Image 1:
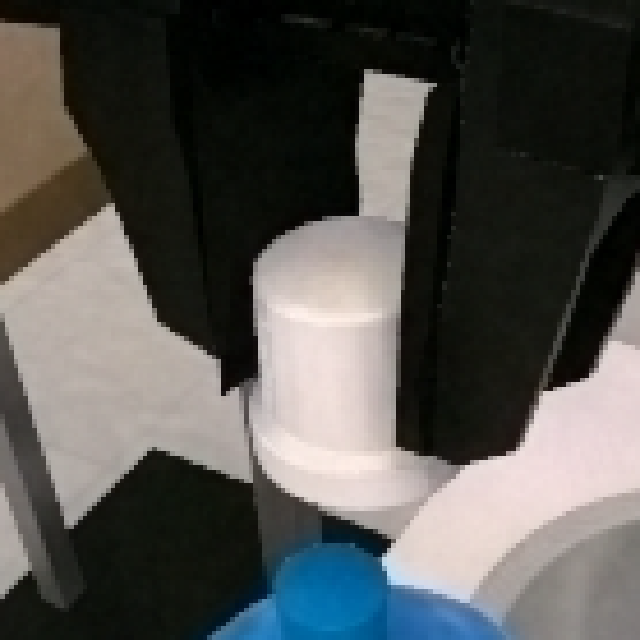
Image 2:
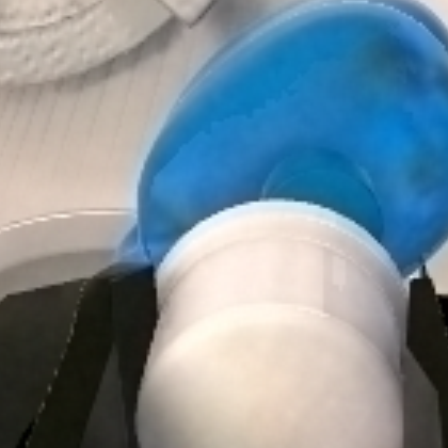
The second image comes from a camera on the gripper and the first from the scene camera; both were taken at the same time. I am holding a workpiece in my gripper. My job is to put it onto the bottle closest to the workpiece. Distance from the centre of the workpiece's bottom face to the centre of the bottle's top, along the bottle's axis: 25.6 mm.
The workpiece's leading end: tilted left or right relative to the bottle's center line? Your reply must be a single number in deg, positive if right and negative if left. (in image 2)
0

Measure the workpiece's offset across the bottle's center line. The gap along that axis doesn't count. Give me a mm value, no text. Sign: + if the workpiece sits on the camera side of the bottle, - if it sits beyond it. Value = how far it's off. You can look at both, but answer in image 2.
-2.5

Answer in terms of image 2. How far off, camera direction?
2.5 mm too far from the camera.

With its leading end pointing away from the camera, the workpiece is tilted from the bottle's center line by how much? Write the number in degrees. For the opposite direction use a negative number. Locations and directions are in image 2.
2

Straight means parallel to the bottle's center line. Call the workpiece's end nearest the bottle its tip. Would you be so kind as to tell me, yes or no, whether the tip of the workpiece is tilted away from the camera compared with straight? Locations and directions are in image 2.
Yes
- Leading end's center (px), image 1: [364, 434]
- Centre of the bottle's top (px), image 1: [331, 583]
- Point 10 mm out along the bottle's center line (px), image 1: [327, 528]
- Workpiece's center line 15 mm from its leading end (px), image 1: [356, 328]
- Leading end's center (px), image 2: [277, 327]
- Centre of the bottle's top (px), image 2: [320, 229]
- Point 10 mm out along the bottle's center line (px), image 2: [322, 254]
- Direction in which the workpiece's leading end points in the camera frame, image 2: [0.08, -0.06, 0.99]
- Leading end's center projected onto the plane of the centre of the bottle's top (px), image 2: [282, 249]
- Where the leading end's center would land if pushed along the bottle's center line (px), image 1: [370, 585]
